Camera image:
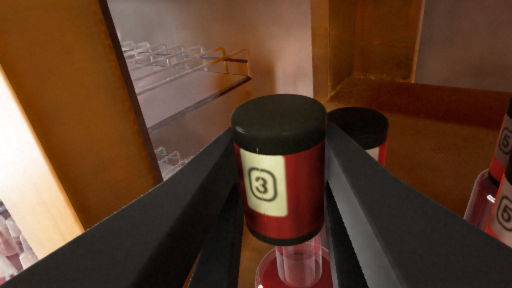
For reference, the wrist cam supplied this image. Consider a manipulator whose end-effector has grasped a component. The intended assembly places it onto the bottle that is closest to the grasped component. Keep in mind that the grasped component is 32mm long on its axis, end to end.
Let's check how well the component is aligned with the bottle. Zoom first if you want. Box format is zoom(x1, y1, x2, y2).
zoom(130, 18, 400, 288)
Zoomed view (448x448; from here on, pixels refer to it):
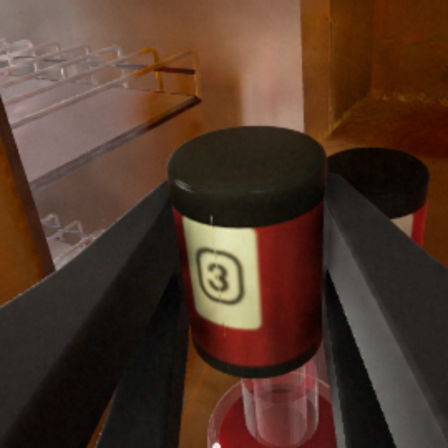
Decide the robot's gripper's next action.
Shift the component 3.2 mm right and 1.5 mm towards the camera. Then slide it straight on.
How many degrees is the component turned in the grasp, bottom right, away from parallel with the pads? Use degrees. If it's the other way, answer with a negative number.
0
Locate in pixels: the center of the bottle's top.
x=278, y=372
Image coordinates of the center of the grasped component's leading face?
x=256, y=329
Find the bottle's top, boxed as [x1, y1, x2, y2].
[240, 344, 317, 403]
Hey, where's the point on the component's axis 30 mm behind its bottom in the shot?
x=245, y=164
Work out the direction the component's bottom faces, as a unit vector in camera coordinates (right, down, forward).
[0.09, 0.87, 0.49]
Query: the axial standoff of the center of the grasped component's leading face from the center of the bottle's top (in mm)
8.7 mm
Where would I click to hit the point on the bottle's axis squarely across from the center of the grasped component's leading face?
x=276, y=334
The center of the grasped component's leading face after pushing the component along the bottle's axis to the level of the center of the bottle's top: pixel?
x=259, y=366
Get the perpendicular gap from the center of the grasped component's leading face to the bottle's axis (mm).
3.5 mm
